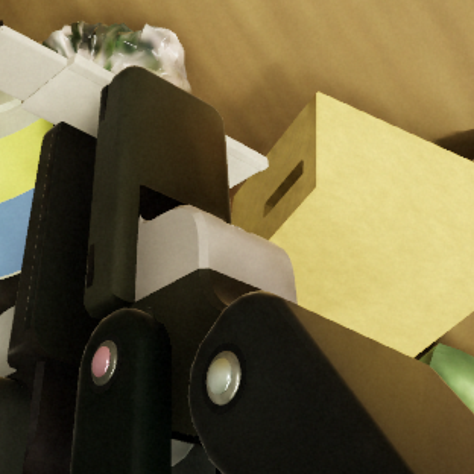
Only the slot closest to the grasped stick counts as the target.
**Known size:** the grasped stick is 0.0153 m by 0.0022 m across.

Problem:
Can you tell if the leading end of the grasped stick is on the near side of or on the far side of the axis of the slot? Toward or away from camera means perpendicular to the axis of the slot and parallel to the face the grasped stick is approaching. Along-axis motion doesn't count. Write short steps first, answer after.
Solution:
Leading end at [238, 179], slot at [282, 189]
Gap along the axis ≈ 14.6 mm
Pushed straight in, it lands at [308, 209]
Its miss has a component of 30.7 px to the near side
Scale that way ≈ 1.86 px/mm
Offset = 30.7 / 1.86 = 16.5 mm
=> near side
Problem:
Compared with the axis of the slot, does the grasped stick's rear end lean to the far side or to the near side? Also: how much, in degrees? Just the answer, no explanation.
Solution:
near side, 23°
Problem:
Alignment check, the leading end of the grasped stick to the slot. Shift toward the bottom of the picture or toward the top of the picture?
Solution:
up
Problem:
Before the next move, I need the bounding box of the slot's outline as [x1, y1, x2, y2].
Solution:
[262, 157, 303, 220]
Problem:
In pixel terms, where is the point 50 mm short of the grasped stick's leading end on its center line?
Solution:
[12, 63]
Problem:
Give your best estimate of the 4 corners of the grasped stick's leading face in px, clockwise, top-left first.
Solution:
[210, 191], [268, 156], [269, 167], [210, 201]
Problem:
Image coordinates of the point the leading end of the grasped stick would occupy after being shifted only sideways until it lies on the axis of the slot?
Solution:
[220, 162]
